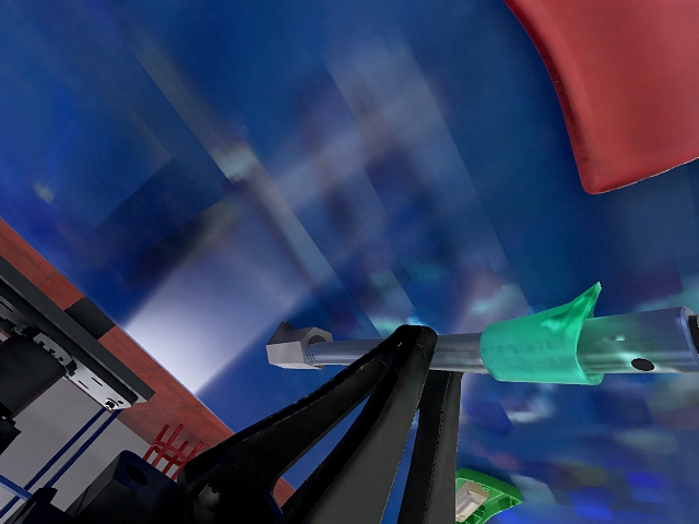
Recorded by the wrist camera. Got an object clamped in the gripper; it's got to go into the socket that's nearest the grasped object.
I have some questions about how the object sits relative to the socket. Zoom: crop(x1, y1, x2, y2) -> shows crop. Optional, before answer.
crop(270, 300, 380, 410)
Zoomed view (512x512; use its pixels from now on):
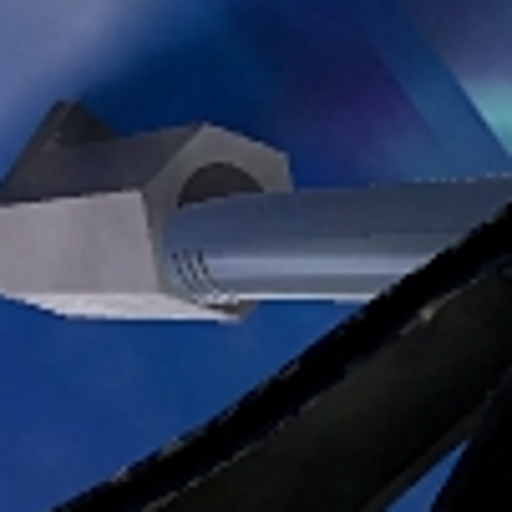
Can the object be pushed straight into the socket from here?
Not yet. Move the object 3.1 mm toward the top of the picture and 4.2 mm to the far side. Then guide it straight in.
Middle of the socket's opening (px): (225, 220)
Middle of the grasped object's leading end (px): (197, 253)
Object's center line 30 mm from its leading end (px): (359, 246)
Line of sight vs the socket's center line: 29°
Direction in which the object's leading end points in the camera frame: [-0.56, 0.24, 0.80]
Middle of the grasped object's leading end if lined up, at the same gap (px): (232, 219)
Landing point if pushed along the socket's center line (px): (189, 253)
